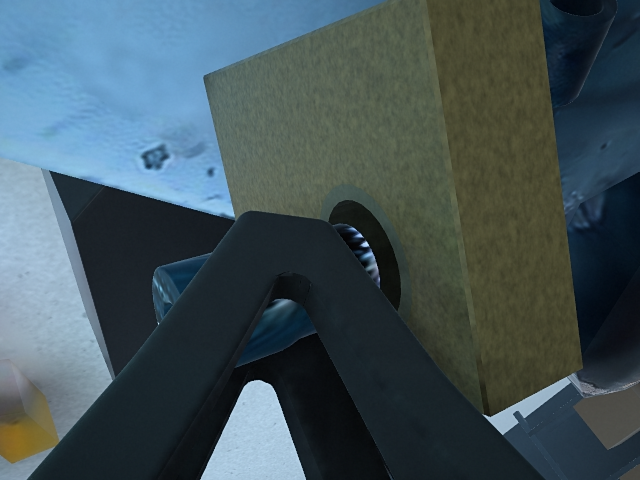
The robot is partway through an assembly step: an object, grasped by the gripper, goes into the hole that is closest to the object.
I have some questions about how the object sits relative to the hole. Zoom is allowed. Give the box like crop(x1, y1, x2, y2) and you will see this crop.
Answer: crop(230, 140, 490, 400)
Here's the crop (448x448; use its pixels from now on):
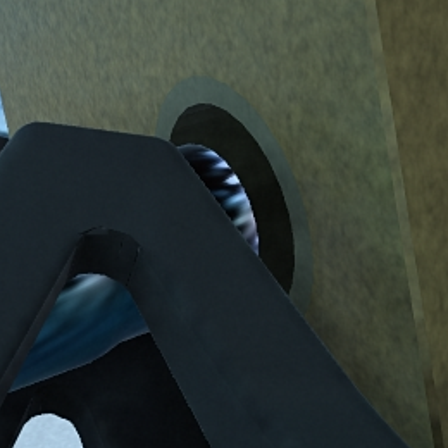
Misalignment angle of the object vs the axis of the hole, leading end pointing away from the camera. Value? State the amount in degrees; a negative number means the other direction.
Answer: 3
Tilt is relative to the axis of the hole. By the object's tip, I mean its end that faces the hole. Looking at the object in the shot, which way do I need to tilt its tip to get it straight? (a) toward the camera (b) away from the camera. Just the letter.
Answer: a
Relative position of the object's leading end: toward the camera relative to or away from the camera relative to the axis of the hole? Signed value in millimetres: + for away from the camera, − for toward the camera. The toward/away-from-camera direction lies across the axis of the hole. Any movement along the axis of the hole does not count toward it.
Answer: 0.2
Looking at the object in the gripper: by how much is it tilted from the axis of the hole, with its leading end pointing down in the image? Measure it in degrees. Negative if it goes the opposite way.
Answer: 1
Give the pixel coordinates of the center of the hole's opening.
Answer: (226, 212)
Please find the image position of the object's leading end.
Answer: (210, 222)
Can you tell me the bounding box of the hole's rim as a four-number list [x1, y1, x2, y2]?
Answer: [167, 103, 294, 318]
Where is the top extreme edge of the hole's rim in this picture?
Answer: (189, 106)
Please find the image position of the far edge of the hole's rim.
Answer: (178, 228)
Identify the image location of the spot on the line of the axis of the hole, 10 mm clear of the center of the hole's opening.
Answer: (141, 241)
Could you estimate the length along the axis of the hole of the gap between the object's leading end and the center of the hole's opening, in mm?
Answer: 2.0 mm
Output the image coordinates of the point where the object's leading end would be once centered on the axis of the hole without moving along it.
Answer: (209, 217)
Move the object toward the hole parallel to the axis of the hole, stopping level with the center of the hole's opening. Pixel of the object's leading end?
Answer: (226, 216)
